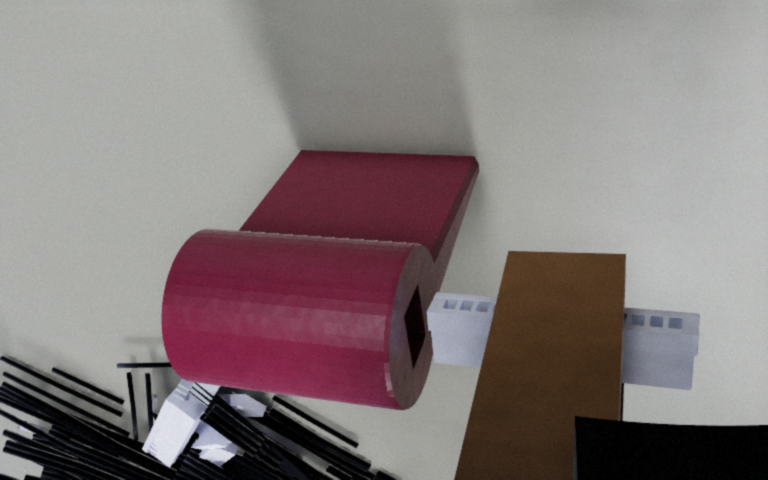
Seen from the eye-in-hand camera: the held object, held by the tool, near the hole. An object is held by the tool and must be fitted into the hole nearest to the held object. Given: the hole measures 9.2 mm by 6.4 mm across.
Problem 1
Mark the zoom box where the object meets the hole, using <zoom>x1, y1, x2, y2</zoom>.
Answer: <zoom>350, 140, 690, 480</zoom>
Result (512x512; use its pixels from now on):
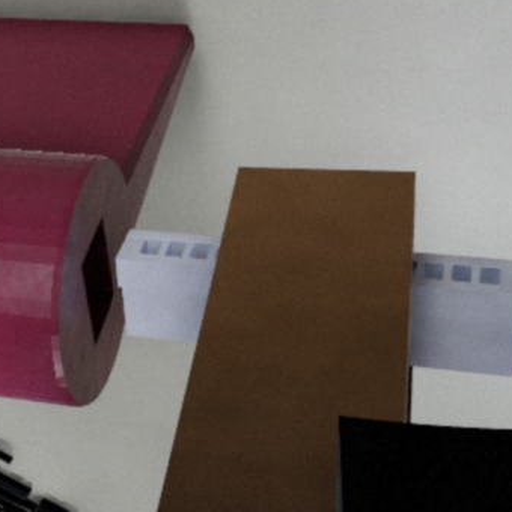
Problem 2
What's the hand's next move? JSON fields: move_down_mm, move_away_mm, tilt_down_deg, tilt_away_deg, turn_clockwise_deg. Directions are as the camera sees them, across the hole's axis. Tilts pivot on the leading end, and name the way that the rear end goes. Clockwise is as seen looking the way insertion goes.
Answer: {"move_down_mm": 0.2, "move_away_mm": 1.8, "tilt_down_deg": 0, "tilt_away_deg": 0, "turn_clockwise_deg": -9}
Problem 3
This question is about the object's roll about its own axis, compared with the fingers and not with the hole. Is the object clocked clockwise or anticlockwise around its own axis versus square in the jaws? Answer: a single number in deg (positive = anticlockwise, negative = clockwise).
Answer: -10
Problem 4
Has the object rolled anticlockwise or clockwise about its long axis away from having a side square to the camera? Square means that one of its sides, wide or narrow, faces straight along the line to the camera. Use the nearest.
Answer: Anticlockwise
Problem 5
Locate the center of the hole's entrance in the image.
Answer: (98, 281)
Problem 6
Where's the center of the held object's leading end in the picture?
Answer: (125, 281)
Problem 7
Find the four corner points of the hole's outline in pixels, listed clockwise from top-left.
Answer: (102, 215), (114, 295), (95, 346), (81, 266)
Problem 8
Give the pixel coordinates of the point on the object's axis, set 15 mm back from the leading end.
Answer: (306, 298)
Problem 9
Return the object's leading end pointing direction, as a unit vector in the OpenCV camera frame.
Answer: [-0.94, -0.06, 0.33]
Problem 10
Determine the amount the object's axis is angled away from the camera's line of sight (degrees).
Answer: 75
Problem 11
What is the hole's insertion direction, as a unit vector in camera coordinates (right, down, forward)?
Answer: [-0.94, -0.07, 0.32]
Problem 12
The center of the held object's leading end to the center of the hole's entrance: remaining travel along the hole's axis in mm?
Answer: 3 mm
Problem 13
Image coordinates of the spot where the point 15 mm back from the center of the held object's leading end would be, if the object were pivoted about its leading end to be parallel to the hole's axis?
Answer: (306, 300)
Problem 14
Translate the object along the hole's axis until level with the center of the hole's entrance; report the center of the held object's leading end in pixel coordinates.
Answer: (92, 278)
